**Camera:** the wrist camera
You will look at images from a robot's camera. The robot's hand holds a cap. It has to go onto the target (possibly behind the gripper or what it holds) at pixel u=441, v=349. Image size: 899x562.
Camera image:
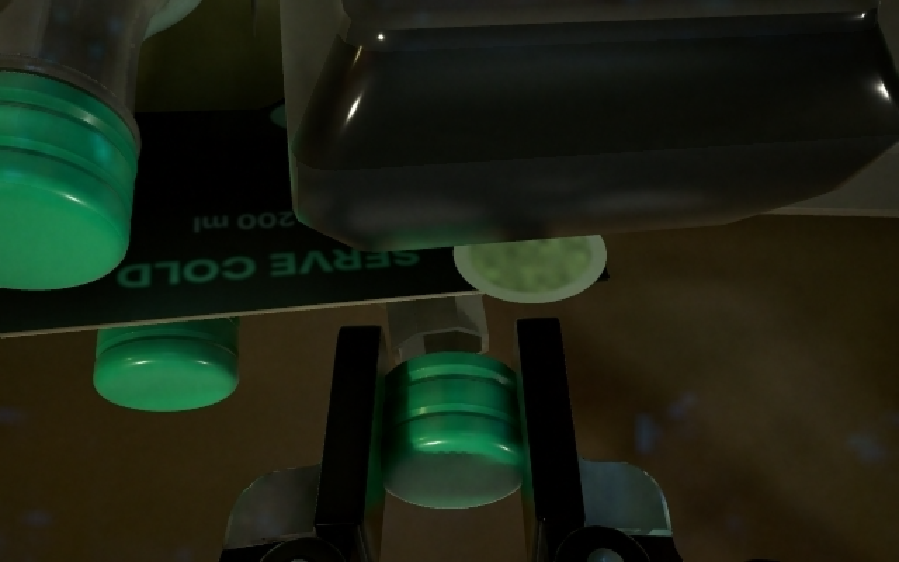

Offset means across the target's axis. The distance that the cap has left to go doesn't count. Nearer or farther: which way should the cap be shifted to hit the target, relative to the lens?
Farther
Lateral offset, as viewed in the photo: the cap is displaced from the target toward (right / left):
Right
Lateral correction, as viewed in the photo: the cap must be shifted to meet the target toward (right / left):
Left
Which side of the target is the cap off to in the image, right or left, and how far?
Right, 0.6 mm
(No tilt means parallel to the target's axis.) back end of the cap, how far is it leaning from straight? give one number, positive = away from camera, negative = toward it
-13°
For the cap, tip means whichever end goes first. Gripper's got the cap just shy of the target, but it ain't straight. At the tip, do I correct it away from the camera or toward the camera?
Toward
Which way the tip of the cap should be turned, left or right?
It should be turned to the left.
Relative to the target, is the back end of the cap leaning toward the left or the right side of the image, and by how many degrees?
Toward the left side, 6 degrees
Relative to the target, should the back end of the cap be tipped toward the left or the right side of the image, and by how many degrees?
Toward the right side, 6 degrees
